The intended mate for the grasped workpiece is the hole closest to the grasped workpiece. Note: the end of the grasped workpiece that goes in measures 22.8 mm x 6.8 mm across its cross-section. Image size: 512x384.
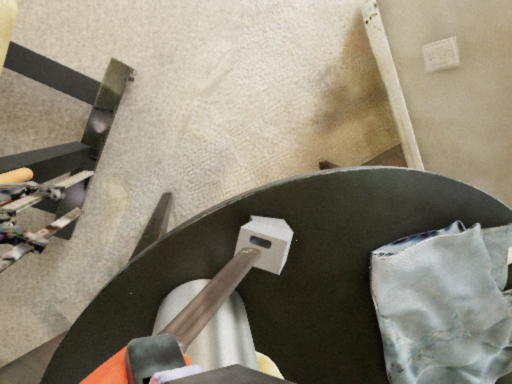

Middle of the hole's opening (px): (260, 242)
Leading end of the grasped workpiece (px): (253, 250)
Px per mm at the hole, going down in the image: 0.9
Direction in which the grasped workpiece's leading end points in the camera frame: [0.25, -0.07, 0.97]
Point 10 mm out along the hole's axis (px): (258, 244)

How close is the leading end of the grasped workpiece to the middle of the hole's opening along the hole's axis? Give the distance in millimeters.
Hard to tell at this size: about 0 to 23 mm. A closer look would settle it.
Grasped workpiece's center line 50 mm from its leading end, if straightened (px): (239, 264)
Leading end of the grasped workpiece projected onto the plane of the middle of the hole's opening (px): (254, 249)

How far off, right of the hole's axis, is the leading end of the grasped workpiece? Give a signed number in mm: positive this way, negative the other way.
-7.3

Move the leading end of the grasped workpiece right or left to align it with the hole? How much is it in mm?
Right, 7.3 mm

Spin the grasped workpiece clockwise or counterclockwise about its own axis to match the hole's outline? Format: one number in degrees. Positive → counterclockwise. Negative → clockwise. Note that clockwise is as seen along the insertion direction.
-8

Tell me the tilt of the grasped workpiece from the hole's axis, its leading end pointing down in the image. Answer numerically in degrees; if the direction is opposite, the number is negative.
-1

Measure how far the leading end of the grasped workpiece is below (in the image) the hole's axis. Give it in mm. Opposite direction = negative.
9.2

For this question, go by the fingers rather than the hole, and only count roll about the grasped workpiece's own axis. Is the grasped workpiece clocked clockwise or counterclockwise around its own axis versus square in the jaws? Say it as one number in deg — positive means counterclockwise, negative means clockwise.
13
